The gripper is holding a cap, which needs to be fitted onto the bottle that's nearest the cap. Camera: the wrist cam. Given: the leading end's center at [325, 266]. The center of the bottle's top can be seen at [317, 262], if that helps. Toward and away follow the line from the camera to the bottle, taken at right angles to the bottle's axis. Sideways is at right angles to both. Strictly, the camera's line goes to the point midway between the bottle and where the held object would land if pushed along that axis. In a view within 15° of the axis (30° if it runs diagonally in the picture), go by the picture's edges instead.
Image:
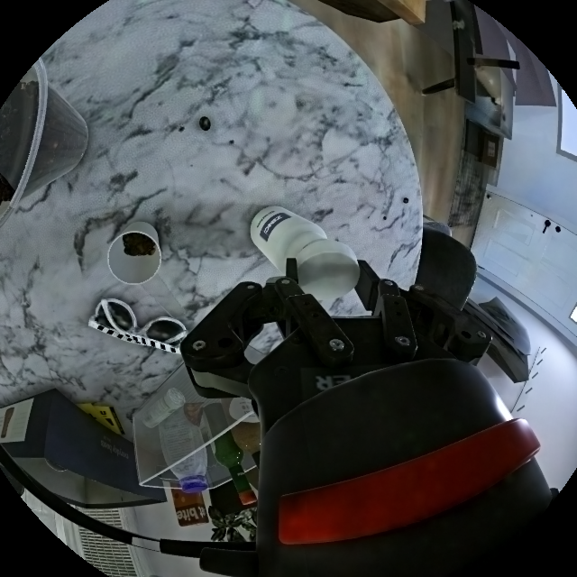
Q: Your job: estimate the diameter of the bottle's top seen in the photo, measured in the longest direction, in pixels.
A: 51 px
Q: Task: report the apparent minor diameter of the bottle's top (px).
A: 38 px
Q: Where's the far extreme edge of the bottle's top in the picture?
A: [331, 273]
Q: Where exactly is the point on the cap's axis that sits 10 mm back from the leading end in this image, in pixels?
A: [327, 275]
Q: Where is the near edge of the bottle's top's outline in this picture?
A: [300, 250]
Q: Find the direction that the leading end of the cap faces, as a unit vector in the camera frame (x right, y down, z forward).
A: [0.00, -0.72, 0.69]
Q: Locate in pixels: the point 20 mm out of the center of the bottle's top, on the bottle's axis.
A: [331, 274]
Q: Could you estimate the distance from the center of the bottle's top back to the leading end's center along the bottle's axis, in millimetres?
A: 13.5 mm
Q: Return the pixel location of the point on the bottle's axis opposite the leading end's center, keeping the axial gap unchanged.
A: [326, 270]
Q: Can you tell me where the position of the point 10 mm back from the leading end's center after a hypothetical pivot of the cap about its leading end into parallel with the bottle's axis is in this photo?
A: [333, 272]
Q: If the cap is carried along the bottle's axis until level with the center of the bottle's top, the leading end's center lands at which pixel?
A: [315, 258]
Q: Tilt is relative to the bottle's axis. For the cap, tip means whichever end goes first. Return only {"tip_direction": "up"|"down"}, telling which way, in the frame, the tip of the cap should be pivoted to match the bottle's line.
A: {"tip_direction": "down"}
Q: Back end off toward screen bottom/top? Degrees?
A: Toward screen bottom, 27°
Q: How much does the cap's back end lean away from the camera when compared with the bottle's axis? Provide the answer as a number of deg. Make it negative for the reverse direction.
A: -11
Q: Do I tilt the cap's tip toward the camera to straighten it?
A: Yes.
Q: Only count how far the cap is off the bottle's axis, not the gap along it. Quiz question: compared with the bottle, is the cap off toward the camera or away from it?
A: Toward it
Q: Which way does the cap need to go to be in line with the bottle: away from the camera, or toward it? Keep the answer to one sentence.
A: It needs to go away from the camera.
